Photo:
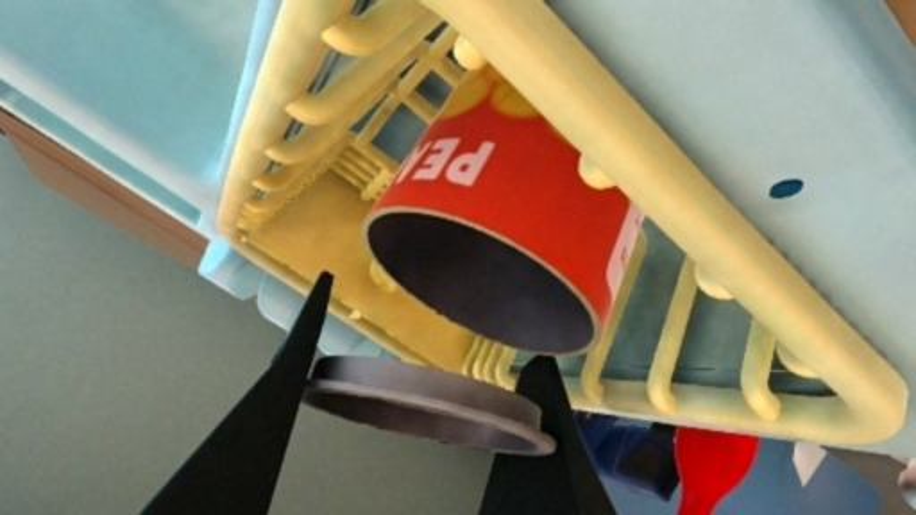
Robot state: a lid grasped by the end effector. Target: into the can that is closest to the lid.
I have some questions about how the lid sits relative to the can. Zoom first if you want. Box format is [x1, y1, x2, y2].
[170, 95, 590, 515]
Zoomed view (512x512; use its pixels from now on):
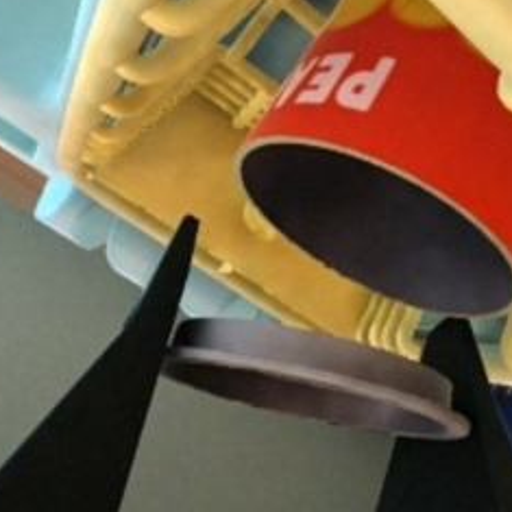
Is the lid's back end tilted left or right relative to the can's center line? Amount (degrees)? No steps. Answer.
right, 15°
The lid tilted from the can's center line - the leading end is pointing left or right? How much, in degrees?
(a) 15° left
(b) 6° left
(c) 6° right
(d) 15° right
a
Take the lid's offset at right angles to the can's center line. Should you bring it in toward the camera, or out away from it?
In toward the camera
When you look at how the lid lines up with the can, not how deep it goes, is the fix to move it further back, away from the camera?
No
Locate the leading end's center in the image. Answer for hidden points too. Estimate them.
(314, 361)
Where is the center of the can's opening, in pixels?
(371, 237)
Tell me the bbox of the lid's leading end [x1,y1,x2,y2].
[178, 316, 452, 396]
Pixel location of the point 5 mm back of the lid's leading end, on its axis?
(308, 385)
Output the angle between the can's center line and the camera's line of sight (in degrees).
69°
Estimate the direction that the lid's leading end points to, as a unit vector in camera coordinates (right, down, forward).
[0.20, -0.88, 0.42]
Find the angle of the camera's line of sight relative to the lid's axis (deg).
80°
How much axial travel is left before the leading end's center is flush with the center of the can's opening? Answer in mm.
23.6 mm
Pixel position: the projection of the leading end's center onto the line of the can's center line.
(315, 344)
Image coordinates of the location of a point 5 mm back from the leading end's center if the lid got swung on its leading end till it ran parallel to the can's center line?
(302, 383)
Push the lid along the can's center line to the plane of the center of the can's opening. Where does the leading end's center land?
(363, 266)
